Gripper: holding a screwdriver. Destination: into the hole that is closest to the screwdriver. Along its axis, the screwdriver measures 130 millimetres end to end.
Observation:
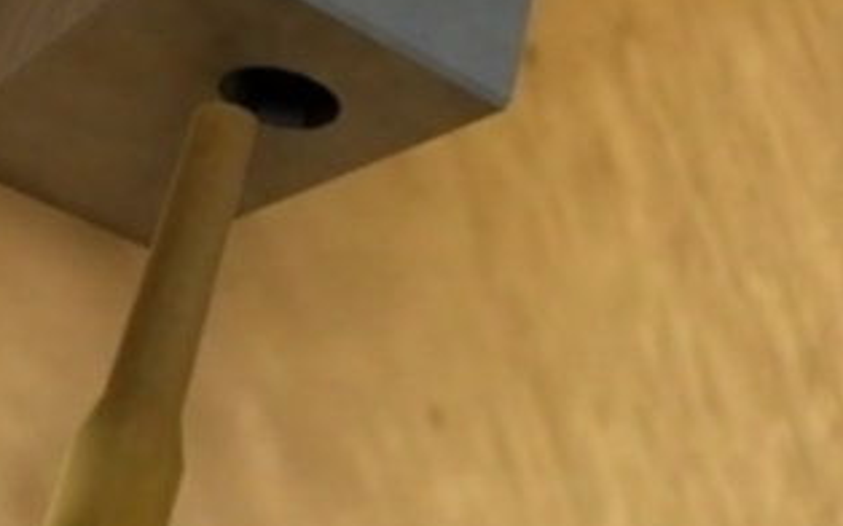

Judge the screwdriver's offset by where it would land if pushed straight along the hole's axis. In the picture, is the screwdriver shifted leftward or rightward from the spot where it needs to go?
It's shifted leftward.
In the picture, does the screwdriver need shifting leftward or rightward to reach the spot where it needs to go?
It needs shifting rightward.
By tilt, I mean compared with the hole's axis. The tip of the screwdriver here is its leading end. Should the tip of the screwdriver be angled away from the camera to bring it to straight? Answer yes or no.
yes
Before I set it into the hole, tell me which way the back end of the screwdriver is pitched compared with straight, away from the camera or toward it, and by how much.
Away from the camera by 4.8°
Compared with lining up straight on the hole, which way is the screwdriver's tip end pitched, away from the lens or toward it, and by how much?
Toward the lens, 4.8°
